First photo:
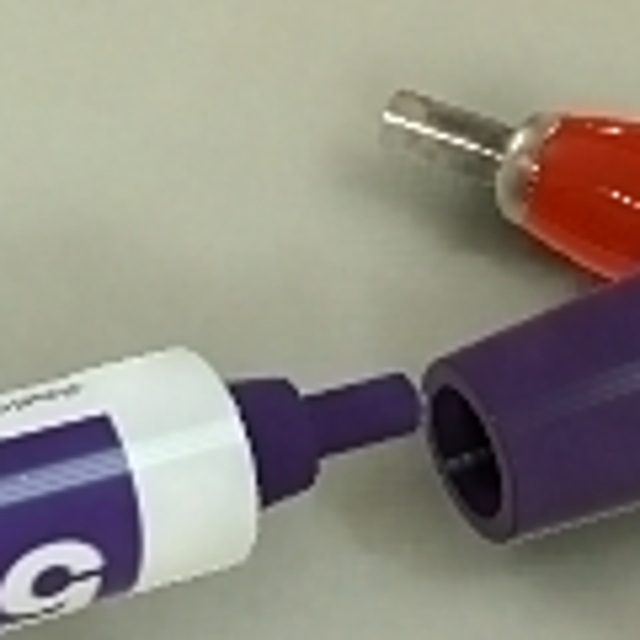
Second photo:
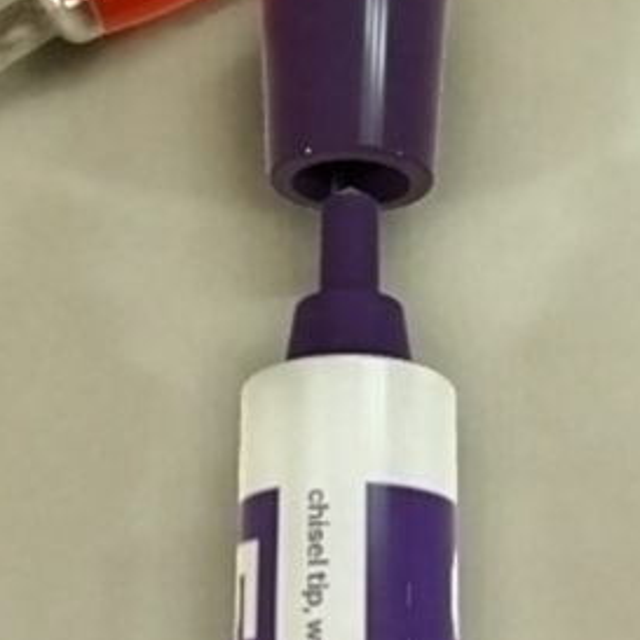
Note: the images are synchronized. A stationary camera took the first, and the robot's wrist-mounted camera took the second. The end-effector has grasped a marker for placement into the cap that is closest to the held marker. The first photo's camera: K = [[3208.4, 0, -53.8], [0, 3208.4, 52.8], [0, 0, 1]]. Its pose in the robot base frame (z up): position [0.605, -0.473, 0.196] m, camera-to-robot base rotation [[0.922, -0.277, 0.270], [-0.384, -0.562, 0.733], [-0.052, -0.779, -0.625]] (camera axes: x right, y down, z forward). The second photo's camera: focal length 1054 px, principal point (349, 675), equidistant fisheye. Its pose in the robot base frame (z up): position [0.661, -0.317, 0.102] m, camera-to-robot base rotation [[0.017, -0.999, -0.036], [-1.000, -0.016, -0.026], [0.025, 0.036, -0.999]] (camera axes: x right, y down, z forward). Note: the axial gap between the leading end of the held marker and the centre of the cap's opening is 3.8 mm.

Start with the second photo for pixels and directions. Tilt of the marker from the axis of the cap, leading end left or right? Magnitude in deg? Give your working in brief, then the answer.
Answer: Leading end at (350, 187)
30 mm back along its center line: (347, 523)
If it were straight, that would be at (344, 530)
The difference has a component of 3.4 px right
At about 12.64 px/mm, that's 3.4 / 12.64 = 0.3 mm
Its tail end leans asin(0.3 / 30) = 1° that way, so its leading end points left
Answer: Left, 1 degree

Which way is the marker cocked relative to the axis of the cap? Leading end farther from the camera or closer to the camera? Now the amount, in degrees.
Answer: Farther, 7 degrees

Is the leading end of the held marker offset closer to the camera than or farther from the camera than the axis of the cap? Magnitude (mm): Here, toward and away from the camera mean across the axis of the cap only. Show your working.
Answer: The second photo: leading end at (350, 187), cap at (351, 184)
The first photo: leading end at (426, 396), cap at (466, 452)
Let g be the gap along the axis, d the offset away from the second photo's camera, and s the offset to the right in the second photo
s ≈ -0.1 mm
In the second photo it looks 0.3 mm out along the axis: 0.91 g + 0.41 d = 0.3
In the first photo it looks -5.1 mm across the axis (down is positive): 0.65 d + 0.76 s = -5.1
Solving: g = 3.8 mm, d = -7.7 mm
Answer: Closer, 7.7 mm
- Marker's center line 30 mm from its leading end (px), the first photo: (78, 489)
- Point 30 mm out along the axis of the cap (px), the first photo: (125, 574)
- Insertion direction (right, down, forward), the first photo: [0.92, -0.28, 0.27]
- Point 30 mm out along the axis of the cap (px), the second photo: (345, 495)
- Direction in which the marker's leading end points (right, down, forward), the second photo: [0.01, -1.00, 0.07]
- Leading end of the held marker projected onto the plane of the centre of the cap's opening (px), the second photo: (350, 148)
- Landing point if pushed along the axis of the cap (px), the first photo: (469, 381)
